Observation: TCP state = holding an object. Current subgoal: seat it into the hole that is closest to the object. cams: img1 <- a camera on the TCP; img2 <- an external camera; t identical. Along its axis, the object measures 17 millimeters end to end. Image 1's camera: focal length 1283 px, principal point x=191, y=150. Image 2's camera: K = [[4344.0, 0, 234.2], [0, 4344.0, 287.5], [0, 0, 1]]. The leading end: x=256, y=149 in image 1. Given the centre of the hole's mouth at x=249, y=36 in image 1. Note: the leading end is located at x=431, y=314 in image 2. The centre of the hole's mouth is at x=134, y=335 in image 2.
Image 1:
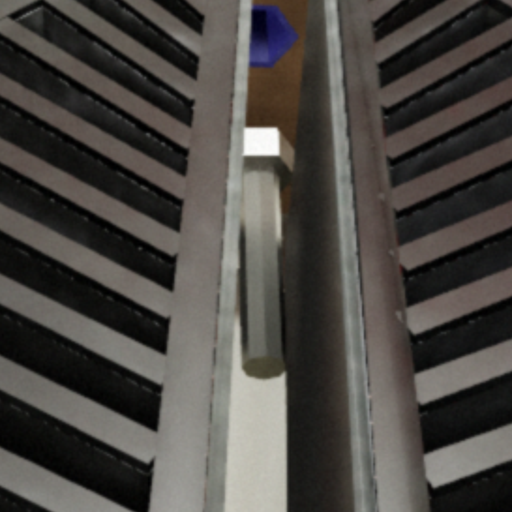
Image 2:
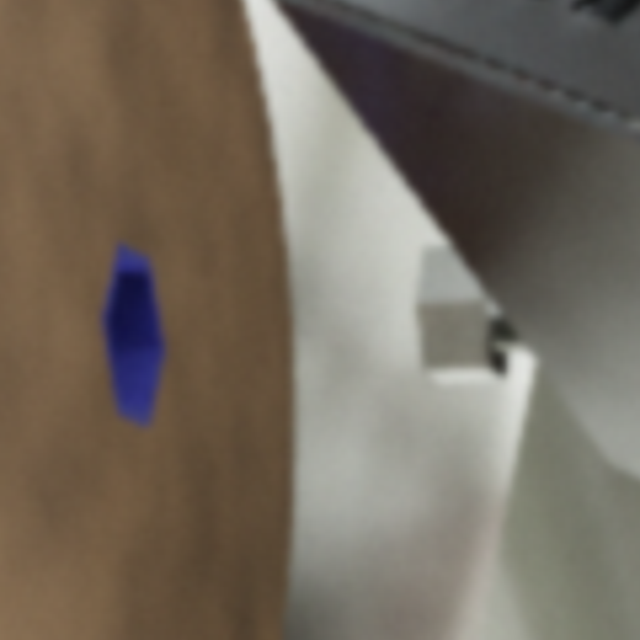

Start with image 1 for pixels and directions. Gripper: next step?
It's lined up and straight, so push it straight in.
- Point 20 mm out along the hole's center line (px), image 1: x=257, y=254
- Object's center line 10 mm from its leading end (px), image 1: x=261, y=271
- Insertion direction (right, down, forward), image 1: [0.01, -0.75, 0.66]
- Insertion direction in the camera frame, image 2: [-0.96, 0.05, 0.28]
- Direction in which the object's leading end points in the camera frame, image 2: [-0.96, 0.04, 0.27]
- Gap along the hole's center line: 11.1 mm
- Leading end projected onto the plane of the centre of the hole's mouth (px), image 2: x=135, y=330
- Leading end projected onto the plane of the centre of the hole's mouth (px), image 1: x=252, y=36
